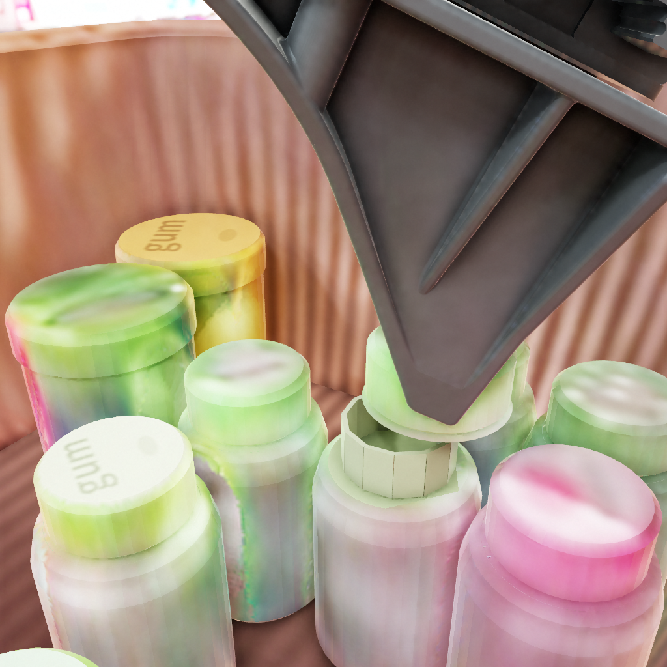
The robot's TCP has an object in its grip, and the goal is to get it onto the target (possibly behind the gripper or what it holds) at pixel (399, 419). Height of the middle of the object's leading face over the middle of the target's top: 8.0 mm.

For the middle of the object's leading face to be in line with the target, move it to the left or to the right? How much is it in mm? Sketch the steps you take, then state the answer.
Lower end at (436, 397), target at (399, 419)
Gap along the axis ≈ 8.0 mm
Pushed straight on, it lands at (434, 422)
Its miss has a component of 34.6 px to the right
Scale that way ≈ 3.74 px/mm
Offset = 34.6 / 3.74 = 9.3 mm
=> 9.3 mm left
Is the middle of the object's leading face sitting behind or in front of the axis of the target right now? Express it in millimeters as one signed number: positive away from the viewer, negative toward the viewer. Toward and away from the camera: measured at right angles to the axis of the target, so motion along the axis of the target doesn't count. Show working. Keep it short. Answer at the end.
Lower end at (436, 397), target at (399, 419)
Gap along the axis ≈ 8.0 mm
Pushed straight on, it lands at (434, 422)
Its miss has a component of 0.6 px toward the viewer
Scale that way ≈ 2.14 px/mm
Offset = 0.6 / 2.14 = 0.3 mm
=> -0.3
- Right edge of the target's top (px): (459, 423)
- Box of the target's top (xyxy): [341, 387, 459, 455]
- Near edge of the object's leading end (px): (435, 441)
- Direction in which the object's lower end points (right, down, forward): [0.00, 0.88, 0.47]
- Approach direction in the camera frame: [0.00, 0.88, 0.47]
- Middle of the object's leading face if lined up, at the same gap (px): (401, 394)
